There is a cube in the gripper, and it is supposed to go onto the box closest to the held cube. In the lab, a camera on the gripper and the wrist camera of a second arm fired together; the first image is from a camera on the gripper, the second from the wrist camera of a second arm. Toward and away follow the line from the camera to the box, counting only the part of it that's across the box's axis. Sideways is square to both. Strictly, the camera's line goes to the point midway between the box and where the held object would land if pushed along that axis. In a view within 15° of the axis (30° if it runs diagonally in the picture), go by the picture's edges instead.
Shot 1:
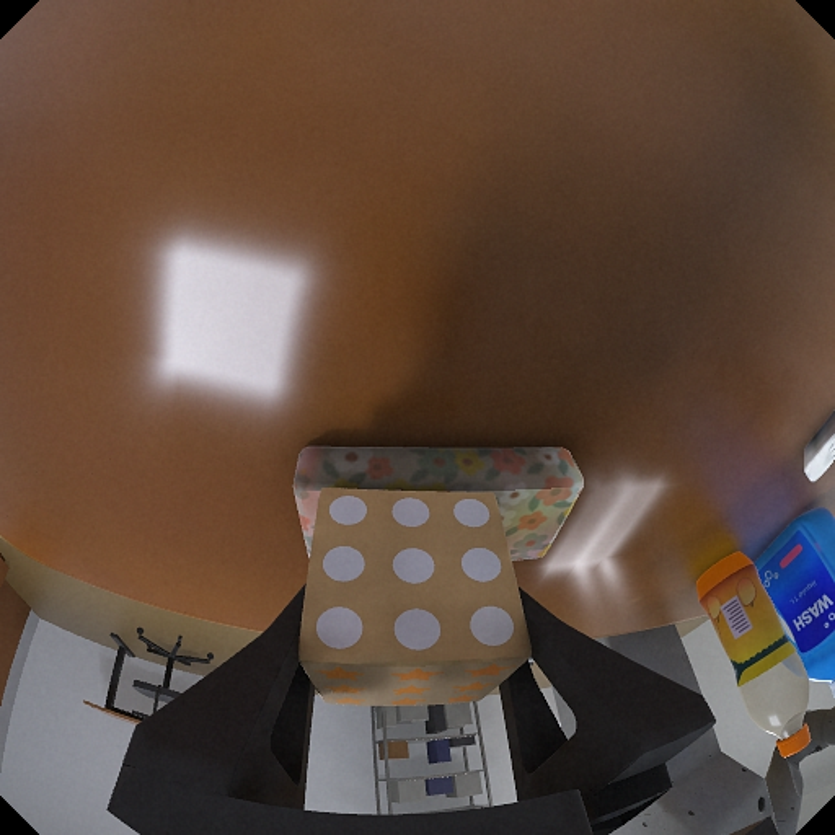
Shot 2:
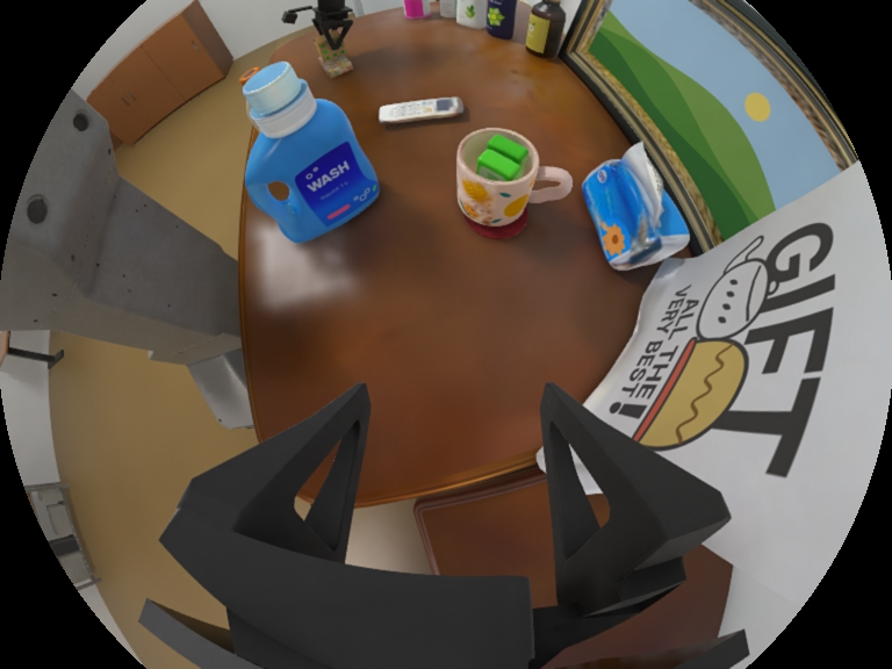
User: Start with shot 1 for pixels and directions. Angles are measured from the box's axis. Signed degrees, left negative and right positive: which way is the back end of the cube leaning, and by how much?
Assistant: -2°
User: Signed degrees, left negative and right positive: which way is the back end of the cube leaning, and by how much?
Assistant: -2°
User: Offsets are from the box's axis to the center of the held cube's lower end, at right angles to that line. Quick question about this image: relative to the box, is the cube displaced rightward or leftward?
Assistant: It's displaced leftward.
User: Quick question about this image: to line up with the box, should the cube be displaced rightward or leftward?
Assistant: It should be displaced rightward.
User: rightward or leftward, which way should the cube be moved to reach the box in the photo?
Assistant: rightward
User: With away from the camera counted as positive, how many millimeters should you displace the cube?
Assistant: 7.8 mm
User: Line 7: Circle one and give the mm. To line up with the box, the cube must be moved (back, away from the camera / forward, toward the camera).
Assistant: Back, away from the camera, 7.8 mm
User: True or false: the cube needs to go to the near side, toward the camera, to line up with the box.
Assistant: False
